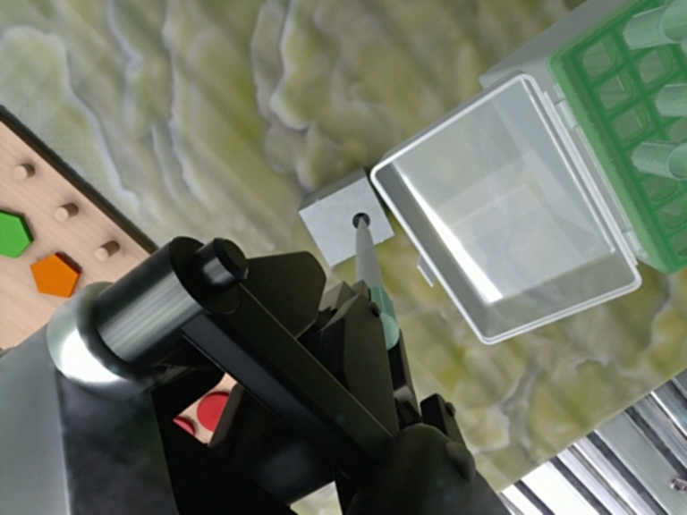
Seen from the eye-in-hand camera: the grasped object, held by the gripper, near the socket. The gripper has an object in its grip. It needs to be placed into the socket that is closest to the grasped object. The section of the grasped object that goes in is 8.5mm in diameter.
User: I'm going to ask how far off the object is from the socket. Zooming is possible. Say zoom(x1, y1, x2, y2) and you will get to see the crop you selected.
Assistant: zoom(330, 170, 430, 270)
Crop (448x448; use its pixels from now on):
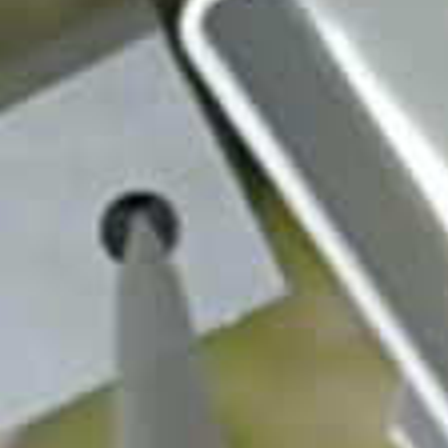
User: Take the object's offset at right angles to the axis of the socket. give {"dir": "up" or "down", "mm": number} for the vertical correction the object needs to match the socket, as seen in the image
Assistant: {"dir": "down", "mm": 2.7}
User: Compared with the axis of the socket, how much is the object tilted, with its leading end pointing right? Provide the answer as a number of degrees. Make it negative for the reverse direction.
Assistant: +1
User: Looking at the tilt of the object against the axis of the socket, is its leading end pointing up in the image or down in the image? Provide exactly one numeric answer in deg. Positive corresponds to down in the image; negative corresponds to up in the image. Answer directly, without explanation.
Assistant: -1
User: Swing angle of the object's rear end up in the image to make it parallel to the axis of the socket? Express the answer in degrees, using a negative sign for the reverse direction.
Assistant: +1
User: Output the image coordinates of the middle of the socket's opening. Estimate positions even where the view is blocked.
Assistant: (140, 230)
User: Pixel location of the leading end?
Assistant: (141, 220)
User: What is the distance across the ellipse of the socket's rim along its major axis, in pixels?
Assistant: 82
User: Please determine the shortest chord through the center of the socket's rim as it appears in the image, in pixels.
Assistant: 79
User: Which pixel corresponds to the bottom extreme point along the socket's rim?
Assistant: (139, 269)
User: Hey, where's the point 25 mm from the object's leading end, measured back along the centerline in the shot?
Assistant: (146, 267)
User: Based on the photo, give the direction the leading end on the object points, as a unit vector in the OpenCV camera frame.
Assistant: [0.01, -0.32, 0.95]
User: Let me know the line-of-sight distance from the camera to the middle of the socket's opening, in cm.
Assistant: 29.6 cm
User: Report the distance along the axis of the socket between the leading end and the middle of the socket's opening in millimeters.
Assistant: Unclear when looking along the axis: roughly 0 to 16 mm. A side view would help.
